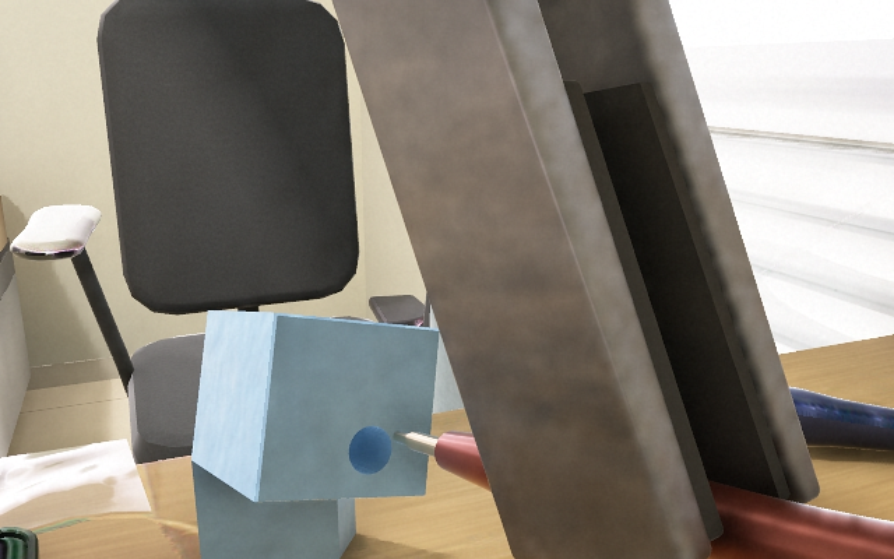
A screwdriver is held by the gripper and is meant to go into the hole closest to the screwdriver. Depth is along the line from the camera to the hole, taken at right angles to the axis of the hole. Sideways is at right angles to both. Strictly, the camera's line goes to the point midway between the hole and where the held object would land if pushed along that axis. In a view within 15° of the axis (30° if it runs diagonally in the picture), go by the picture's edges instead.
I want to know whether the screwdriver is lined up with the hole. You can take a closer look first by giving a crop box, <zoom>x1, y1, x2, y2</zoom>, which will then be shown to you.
<zoom>330, 370, 510, 550</zoom>
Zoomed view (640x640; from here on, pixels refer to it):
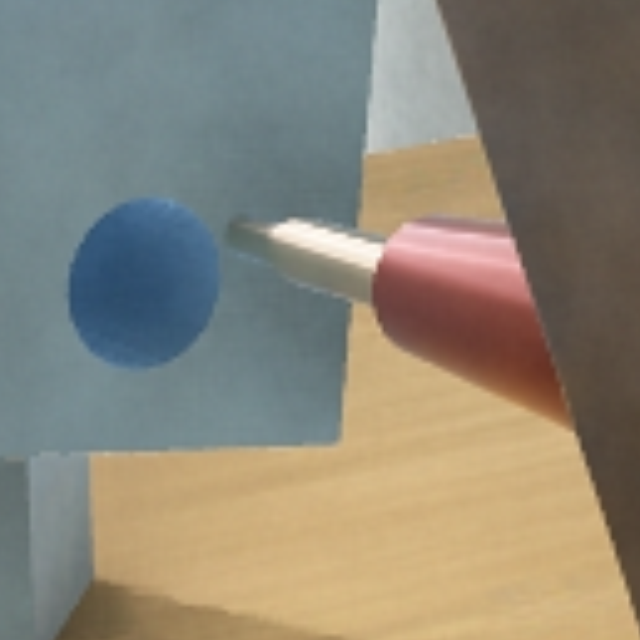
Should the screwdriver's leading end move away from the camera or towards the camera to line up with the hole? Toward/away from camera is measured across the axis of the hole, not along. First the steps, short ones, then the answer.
Leading end at (223, 229), hole at (145, 283)
Gap along the axis ≈ 1.7 mm
Pushed straight in, it lands at (208, 225)
Its miss has a component of 41.9 px away from the camera
Scale that way ≈ 16.47 px/mm
Offset = 41.9 / 16.47 = 2.5 mm
Answer: towards
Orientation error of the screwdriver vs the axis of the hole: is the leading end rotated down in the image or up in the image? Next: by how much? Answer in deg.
down, 1°
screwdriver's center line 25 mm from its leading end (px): (498, 303)
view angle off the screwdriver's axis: 31°
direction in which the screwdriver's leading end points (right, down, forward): [-0.56, 0.03, 0.83]
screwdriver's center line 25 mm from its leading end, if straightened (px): (487, 310)
